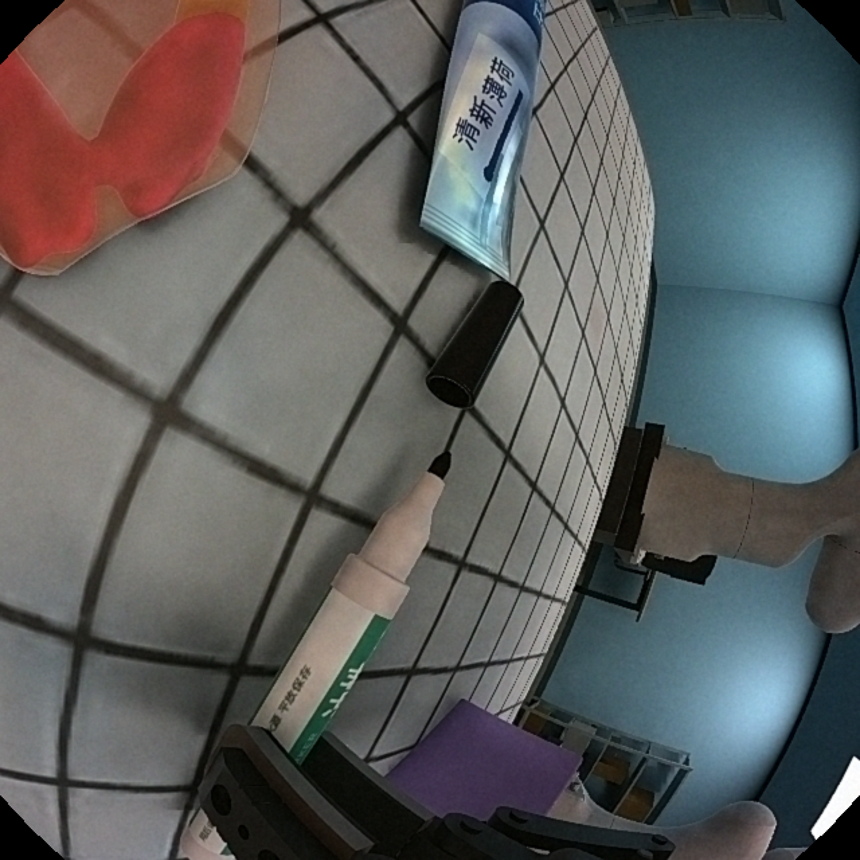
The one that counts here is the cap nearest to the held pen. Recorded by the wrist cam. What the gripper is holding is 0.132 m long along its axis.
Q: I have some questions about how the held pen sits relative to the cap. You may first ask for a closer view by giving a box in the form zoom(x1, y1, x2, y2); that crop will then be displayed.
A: zoom(370, 310, 590, 530)
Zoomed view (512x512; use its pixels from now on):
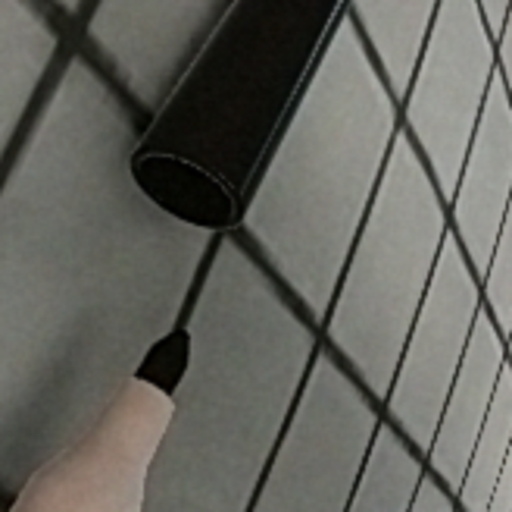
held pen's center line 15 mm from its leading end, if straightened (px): (112, 461)
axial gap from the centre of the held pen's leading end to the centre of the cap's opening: 17.6 mm
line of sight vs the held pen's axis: 71 degrees
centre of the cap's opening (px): (184, 191)
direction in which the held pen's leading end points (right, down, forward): [0.48, -0.80, 0.35]

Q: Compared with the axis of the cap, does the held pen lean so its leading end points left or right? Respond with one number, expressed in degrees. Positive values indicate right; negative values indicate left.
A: +1
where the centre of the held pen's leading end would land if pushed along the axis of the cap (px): (255, 197)

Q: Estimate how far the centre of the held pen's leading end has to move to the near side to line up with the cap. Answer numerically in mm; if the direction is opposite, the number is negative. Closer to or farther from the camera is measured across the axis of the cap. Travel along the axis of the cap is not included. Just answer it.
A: -7.1

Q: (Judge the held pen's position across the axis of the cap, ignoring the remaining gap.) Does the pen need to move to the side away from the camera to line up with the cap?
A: Yes
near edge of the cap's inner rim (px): (195, 168)
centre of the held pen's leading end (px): (183, 332)
